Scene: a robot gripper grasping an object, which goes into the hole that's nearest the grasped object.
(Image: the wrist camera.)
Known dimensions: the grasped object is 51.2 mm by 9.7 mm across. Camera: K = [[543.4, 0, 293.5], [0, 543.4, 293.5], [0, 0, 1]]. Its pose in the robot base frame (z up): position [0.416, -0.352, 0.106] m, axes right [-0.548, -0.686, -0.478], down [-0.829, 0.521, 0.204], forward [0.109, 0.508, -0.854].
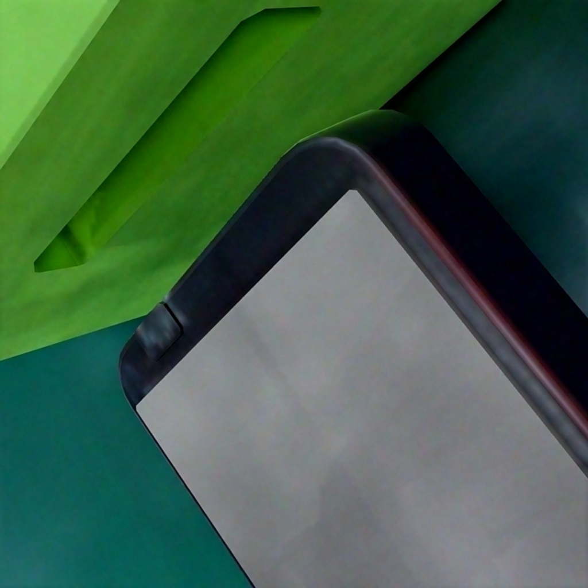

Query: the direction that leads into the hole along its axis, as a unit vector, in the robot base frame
[1.00, 0.00, 0.00]
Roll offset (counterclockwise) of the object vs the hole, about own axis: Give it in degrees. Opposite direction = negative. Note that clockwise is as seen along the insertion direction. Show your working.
Across its leading end, its midline runs from [131, 348] to [346, 98]
Matched to the hole, that would run from [115, 355] to [359, 100]
So it's rolled about 8° counterclockwise
Answer: 8
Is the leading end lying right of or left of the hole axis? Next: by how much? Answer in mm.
0.1 mm left
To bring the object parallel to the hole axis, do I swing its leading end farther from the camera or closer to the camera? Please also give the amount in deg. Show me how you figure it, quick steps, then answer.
If it were straight, the object would be seen about 75° from end-on
It's seen about 73° from end-on
Its rear end leans 75 - 73 = 2° closer to the camera, so its leading end points farther from the camera
Answer: 2° closer
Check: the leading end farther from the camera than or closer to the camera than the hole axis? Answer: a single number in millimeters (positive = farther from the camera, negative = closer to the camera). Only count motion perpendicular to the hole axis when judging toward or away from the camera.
-5.9
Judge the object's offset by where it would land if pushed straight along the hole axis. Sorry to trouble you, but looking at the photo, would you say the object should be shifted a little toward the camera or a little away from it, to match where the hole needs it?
away
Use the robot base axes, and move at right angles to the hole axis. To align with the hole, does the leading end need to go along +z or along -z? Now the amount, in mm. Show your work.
Move right ≈ 0.1 mm, along [0.00, -0.82, -0.57]
Move farther from the camera ≈ 5.9 mm, along [0.00, 0.57, -0.82]
z: 0.1 × -0.57 + 5.9 × -0.82 = -4.9 mm
Answer: 4.9 mm -z
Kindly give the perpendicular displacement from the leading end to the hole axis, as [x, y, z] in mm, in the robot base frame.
[0.0, 3.3, -4.9]
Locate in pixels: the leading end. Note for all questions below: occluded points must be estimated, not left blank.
[216, 249]
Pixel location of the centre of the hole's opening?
[157, 156]
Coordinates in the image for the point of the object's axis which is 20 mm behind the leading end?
[321, 391]
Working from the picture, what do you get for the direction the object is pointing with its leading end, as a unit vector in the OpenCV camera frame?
[-0.60, -0.79, 0.14]
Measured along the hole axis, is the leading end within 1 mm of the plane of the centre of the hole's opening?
no
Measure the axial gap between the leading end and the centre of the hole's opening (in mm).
16.0
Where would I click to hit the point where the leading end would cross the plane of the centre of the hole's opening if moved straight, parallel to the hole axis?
[144, 138]
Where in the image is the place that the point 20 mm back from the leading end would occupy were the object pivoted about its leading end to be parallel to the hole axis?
[312, 397]
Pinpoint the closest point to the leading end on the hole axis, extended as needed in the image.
[224, 258]
